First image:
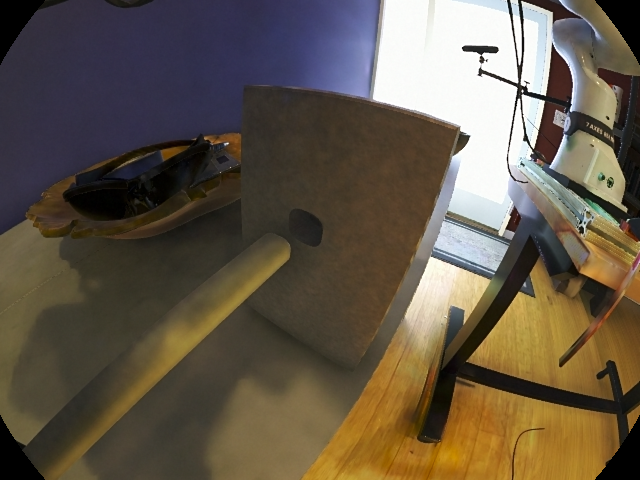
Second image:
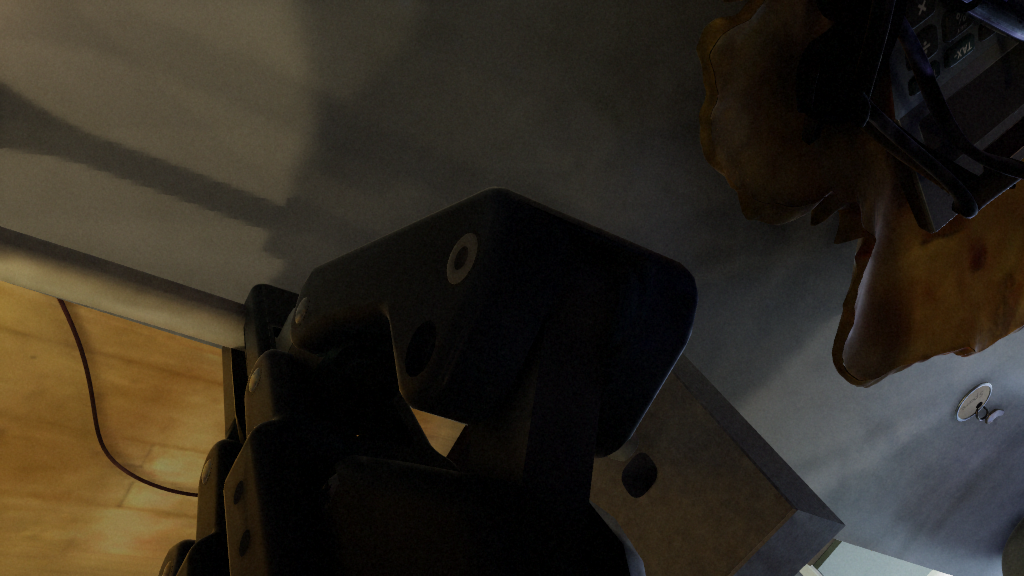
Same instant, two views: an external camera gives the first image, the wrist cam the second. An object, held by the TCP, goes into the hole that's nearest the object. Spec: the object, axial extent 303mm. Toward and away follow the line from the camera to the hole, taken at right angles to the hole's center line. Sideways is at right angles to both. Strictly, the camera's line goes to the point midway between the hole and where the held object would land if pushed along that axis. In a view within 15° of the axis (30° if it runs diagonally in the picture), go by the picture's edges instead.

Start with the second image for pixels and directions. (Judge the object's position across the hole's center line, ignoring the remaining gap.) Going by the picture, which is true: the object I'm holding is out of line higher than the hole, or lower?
higher

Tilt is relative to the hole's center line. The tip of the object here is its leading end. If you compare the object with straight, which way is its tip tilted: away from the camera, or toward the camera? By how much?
Toward the camera, 5 degrees

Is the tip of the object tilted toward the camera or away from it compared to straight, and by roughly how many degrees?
Toward the camera, 5°

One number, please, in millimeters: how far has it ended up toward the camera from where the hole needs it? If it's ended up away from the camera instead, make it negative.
-3 mm

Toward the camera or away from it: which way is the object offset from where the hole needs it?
Away
